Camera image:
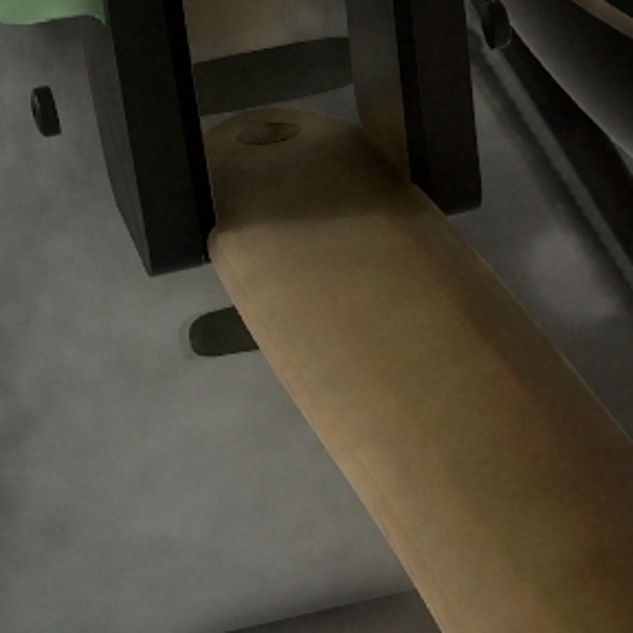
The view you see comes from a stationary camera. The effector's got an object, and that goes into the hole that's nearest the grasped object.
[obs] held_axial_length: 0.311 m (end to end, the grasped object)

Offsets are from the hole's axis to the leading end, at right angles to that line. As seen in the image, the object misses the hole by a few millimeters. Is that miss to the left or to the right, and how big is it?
To the left, 3 mm
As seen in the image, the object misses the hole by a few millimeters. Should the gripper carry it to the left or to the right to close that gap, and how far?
To the right, 3 mm
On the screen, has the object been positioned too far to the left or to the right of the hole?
It has been positioned too far to the left.
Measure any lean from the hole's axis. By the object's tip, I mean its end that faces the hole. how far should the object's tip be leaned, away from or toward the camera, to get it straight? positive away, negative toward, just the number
-20.3°
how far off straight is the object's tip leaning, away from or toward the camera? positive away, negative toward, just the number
+20.3°
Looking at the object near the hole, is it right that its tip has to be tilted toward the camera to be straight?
Yes
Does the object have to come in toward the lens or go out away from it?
in
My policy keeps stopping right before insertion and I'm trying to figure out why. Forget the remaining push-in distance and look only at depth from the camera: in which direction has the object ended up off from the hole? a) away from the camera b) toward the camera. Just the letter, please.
a
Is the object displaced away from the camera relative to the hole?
Yes
